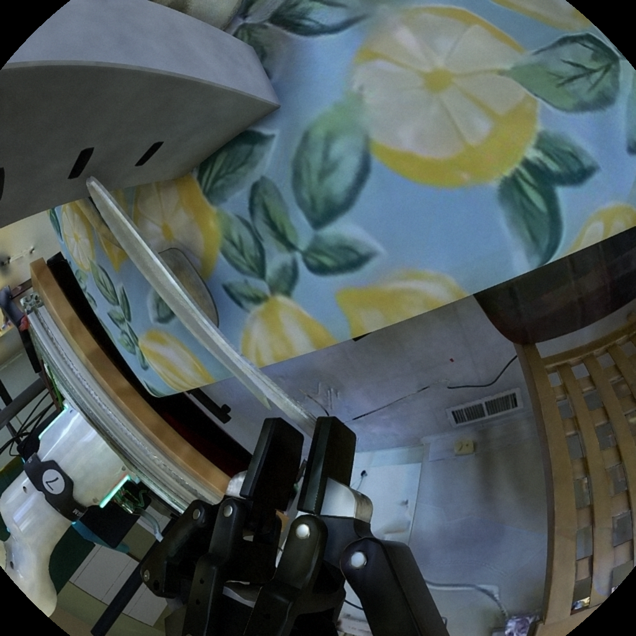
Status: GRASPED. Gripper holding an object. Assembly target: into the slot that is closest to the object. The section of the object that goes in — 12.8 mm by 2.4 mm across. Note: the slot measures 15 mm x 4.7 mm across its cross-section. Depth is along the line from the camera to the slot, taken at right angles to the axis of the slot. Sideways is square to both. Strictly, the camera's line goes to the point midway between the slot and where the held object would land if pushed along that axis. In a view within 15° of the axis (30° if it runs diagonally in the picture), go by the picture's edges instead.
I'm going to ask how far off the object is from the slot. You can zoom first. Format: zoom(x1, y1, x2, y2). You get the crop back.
zoom(0, 70, 220, 290)
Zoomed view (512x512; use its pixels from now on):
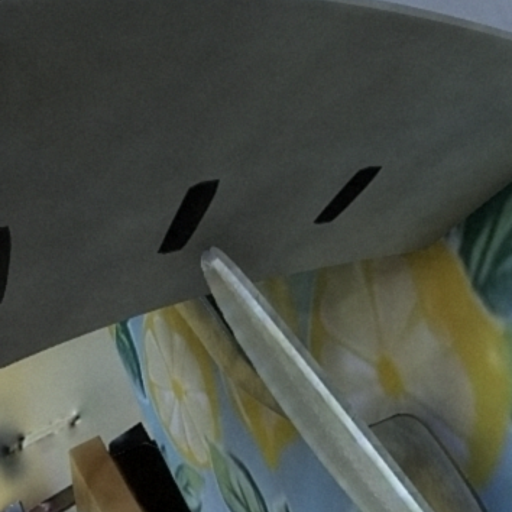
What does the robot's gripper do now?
Swing the object's tail end 14° to the left, pivoting on its leading end. Twist it 8° clockwise, as seen from its tail end. Shift the object 0.8 mm to the left and 7.1 mm toward the viewer. Then guide it straight in.
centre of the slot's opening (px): (188, 218)
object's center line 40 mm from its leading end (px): (360, 461)
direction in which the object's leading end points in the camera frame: [-0.55, -0.72, -0.43]
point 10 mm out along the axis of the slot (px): (206, 279)
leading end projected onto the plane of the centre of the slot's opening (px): (199, 237)
